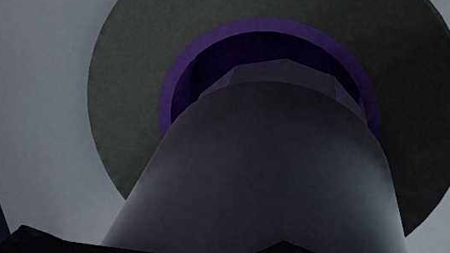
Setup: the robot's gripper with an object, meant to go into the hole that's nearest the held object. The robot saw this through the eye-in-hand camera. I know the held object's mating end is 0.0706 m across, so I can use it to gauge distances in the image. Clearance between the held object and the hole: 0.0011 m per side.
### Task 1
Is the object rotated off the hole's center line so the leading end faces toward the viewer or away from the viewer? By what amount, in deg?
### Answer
0°

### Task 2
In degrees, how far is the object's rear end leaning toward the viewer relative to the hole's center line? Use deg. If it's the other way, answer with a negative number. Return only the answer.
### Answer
0

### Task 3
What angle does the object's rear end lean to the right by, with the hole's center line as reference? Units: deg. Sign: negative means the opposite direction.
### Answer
0

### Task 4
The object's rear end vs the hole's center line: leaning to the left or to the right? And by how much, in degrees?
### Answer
0°

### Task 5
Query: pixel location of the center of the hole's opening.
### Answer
(264, 124)

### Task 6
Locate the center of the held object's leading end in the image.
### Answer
(276, 144)

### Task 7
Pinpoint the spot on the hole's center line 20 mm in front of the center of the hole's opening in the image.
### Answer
(258, 148)

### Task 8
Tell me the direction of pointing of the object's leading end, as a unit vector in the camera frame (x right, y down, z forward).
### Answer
[0.21, -0.38, 0.90]

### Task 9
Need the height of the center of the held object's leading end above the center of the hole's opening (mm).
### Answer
14.5

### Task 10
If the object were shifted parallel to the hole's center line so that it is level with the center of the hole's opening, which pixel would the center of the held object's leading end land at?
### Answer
(279, 127)
